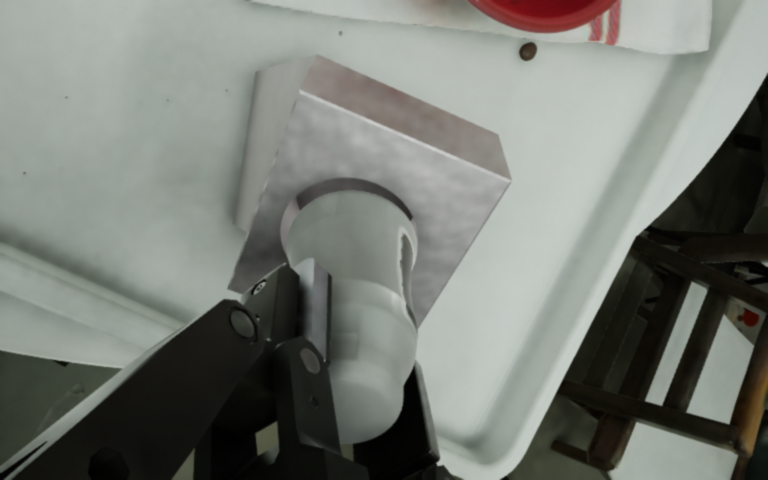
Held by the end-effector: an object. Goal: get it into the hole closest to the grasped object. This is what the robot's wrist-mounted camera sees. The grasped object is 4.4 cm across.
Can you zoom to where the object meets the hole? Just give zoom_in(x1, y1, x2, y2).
zoom_in(190, 130, 540, 480)
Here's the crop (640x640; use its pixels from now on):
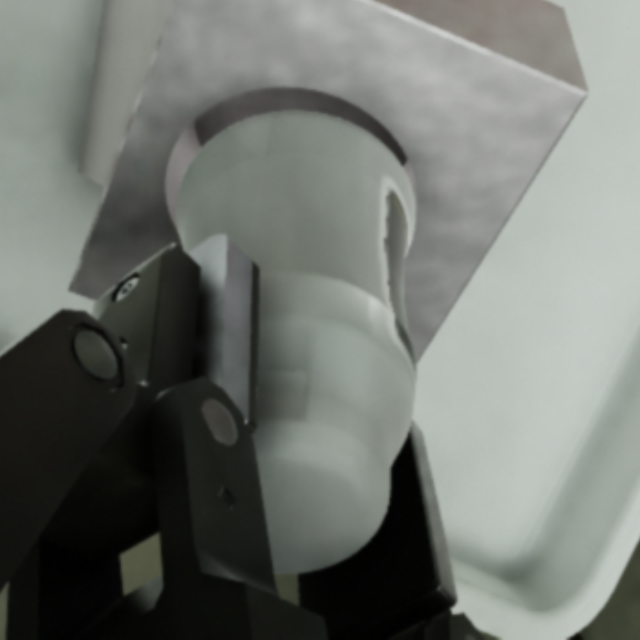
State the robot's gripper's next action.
Tilt the object's back end 3.7° left, pivoting on its leading end. Move the object 1.5 mm left. Then slide it straight in.
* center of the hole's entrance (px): (290, 199)
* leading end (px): (296, 212)
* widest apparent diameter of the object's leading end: 237 px
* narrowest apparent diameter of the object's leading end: 195 px
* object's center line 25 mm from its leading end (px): (292, 297)
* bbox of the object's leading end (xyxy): [178, 108, 414, 304]
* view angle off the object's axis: 34.3°
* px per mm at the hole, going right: 5.3
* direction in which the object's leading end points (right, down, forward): [-0.02, -0.55, 0.83]
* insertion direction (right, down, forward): [0.05, -0.55, 0.83]
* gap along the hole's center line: 5.5 mm
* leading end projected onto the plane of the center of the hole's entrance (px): (299, 196)
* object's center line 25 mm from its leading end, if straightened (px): (282, 296)
